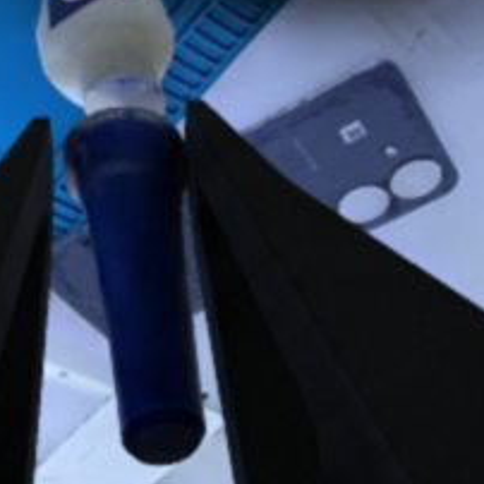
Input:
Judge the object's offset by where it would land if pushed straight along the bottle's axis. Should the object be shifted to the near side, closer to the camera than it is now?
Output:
No

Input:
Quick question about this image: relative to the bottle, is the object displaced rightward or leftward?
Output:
It's displaced leftward.

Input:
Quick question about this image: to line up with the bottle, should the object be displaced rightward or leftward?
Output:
It should be displaced rightward.
